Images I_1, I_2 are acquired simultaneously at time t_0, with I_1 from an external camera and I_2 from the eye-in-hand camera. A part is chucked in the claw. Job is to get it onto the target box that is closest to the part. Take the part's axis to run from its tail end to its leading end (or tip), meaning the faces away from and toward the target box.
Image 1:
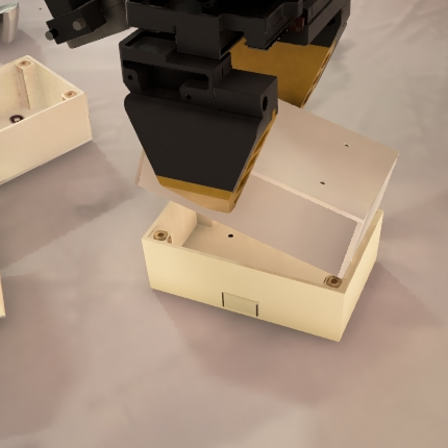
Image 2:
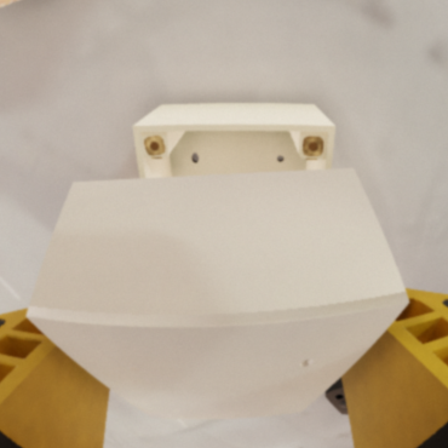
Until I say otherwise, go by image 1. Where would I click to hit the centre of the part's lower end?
(261, 195)
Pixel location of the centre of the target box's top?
(264, 224)
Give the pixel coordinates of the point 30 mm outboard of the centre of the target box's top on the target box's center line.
(264, 178)
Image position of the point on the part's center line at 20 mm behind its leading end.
(271, 164)
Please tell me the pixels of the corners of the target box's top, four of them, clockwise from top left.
(197, 165), (384, 210), (344, 294), (140, 239)
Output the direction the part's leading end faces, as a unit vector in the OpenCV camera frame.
[-0.25, 0.73, 0.64]
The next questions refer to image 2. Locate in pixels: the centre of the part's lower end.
(220, 297)
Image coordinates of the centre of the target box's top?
(233, 258)
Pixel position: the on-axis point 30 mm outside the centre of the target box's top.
(228, 315)
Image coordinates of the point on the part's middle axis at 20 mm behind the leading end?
(222, 350)
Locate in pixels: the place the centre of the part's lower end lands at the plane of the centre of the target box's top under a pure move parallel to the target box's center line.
(225, 257)
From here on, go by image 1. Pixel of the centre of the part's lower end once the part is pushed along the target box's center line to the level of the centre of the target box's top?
(262, 228)
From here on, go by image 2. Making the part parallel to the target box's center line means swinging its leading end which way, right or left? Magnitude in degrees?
right, 8 degrees
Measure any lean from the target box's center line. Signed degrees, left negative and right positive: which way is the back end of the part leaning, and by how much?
+8°
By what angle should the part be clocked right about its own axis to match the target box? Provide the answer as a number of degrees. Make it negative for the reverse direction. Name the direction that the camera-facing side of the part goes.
0
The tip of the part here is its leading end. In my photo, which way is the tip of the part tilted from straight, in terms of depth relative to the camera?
Toward the camera
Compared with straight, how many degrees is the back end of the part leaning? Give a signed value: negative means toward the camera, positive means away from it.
+13°
